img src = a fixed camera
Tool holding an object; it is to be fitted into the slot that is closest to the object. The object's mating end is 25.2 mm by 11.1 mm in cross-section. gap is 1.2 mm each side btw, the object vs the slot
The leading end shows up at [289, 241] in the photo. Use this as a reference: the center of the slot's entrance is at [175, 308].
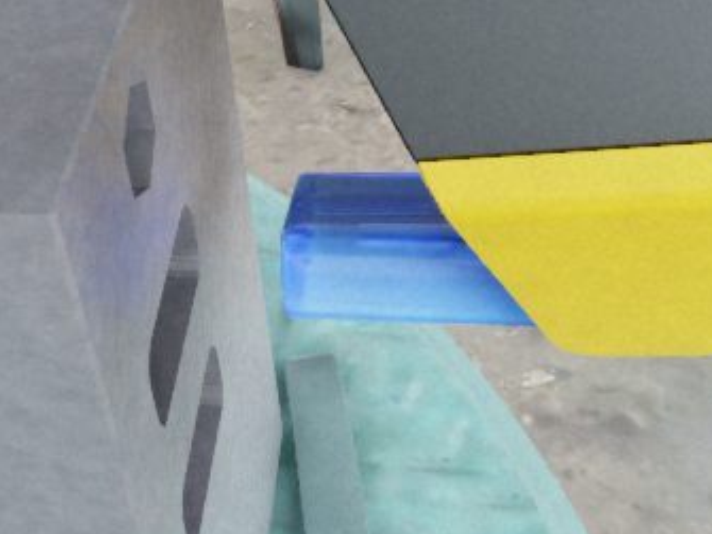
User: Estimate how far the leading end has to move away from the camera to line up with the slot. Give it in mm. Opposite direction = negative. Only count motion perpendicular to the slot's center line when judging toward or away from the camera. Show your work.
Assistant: Leading end at [289, 241], slot at [175, 308]
Gap along the axis ≈ 12.6 mm
Pushed straight in, it lands at [183, 238]
Its miss has a component of 6.0 px further from the camera
Scale that way ≈ 1.85 px/mm
Offset = 6.0 / 1.85 = 3.2 mm
Answer: -3.2

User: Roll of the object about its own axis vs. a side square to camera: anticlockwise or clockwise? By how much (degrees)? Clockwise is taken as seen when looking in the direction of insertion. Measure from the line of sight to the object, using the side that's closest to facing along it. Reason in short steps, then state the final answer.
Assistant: Across its leading end, its midline runs from [287, 196] to [292, 285]
Square to the camera, that would run from [289, 194] to [290, 289]
So it's rolled about 19° anticlockwise
Answer: Anticlockwise, 19 deg

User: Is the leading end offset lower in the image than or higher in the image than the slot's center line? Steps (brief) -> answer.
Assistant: Leading end at [289, 241], slot at [175, 308]
Gap along the axis ≈ 12.6 mm
Pushed straight in, it lands at [183, 238]
Its miss has a component of 70.0 px toward the top of the picture
Scale that way ≈ 8.34 px/mm
Offset = 70.0 / 8.34 = 8.4 mm
Answer: Higher

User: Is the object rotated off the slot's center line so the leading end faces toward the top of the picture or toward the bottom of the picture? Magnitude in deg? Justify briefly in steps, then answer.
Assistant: Leading end at [289, 241]
10 mm back along its center line: [380, 241]
If it were straight, that would be at [380, 244]
The difference has a component of 2.5 px toward the top of the picture
At about 8.78 px/mm, that's 2.5 / 8.78 = 0.3 mm
Its rear end leans asin(0.3 / 10) = 2° that way, so its leading end points toward the bottom of the picture
Answer: Down, 2 deg

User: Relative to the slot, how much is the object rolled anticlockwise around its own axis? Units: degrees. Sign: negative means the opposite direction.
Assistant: -25
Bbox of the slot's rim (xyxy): [149, 205, 199, 426]
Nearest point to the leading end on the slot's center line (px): [285, 314]
